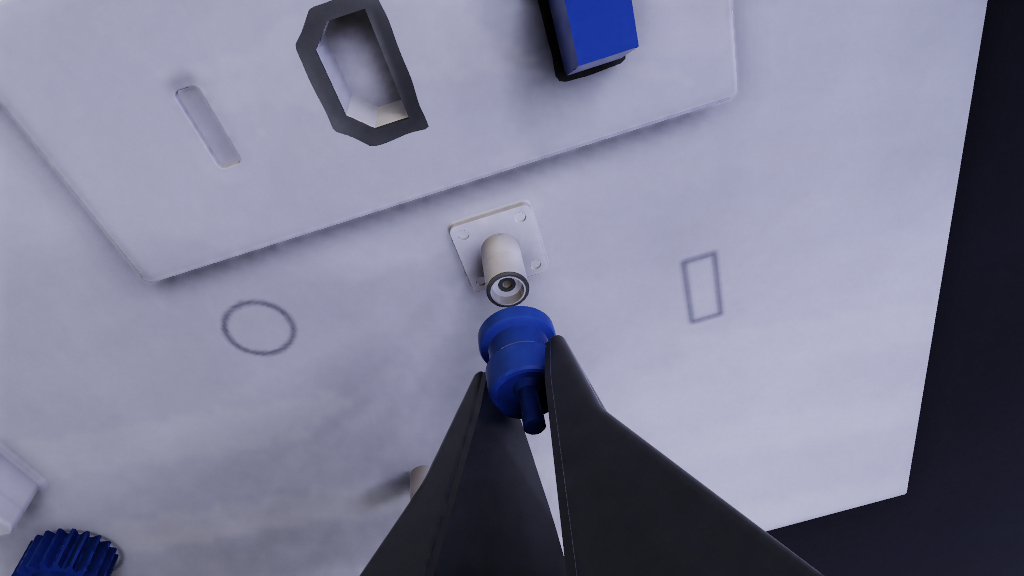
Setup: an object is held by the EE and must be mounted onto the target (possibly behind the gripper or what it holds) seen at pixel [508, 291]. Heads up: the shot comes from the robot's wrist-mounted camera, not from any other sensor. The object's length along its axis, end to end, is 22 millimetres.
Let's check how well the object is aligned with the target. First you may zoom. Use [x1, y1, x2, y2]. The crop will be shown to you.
[400, 230, 640, 470]
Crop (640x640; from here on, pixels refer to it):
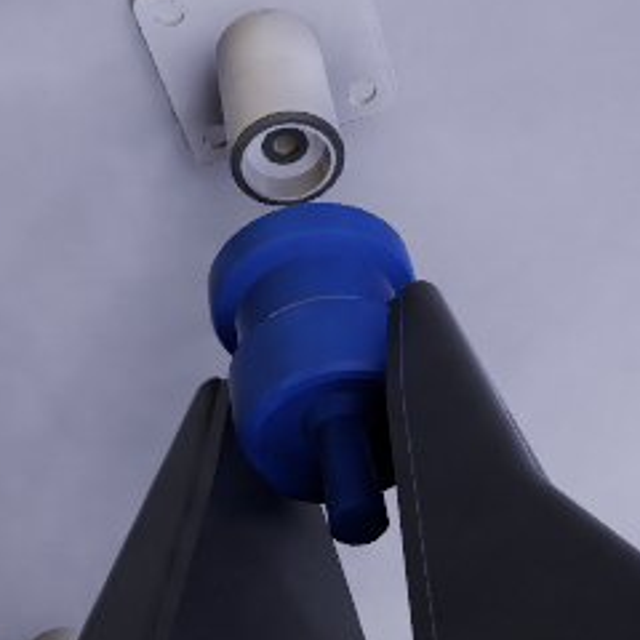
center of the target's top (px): (288, 163)
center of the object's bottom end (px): (308, 276)
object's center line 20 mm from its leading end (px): (355, 506)
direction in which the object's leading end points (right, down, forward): [-0.13, -0.62, 0.78]
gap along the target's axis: 11 mm
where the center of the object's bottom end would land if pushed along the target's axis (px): (290, 183)
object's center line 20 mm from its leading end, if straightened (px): (350, 494)
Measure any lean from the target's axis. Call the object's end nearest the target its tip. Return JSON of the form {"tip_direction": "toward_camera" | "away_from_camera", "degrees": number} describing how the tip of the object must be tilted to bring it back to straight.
{"tip_direction": "away_from_camera", "degrees": 3}
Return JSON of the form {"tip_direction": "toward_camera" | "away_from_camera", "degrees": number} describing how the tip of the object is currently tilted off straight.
{"tip_direction": "toward_camera", "degrees": 3}
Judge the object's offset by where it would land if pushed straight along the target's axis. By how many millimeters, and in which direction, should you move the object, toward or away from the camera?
2 mm toward the camera
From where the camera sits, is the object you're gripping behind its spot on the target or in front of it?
Behind
